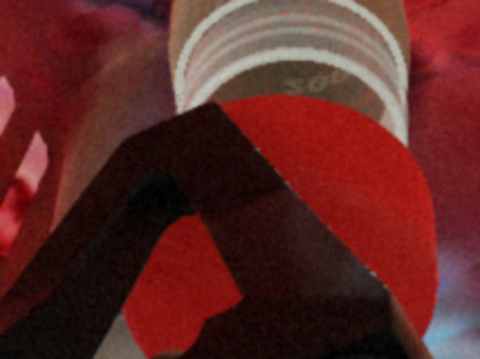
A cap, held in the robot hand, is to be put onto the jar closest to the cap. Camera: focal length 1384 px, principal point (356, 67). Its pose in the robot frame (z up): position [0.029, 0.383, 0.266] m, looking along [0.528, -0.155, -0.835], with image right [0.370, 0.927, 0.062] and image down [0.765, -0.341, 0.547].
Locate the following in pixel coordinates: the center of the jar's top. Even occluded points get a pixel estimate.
(293, 147)

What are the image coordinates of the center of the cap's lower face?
(280, 220)

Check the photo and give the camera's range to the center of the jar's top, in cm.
20.9 cm

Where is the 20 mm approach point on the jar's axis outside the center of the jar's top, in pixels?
(297, 233)

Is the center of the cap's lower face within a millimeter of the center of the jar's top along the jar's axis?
No

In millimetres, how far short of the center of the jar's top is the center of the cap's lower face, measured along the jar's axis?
17.4 mm

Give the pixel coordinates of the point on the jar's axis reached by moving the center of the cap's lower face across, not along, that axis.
(296, 221)

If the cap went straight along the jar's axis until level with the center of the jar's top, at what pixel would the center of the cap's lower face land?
(278, 146)

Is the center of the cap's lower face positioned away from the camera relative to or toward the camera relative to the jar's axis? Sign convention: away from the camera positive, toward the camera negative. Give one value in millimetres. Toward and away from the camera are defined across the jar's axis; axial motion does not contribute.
-0.3

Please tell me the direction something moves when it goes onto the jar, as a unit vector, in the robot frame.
[0.00, 0.00, -1.00]

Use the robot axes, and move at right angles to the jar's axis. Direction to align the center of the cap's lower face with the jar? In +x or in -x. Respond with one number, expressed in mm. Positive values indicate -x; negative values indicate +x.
-1.1

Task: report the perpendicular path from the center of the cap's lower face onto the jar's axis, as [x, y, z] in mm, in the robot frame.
[1.1, 2.0, 0.0]

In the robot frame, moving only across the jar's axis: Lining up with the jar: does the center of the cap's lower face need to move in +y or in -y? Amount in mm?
2.0 mm +y

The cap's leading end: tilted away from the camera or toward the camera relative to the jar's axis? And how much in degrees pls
0.1° away
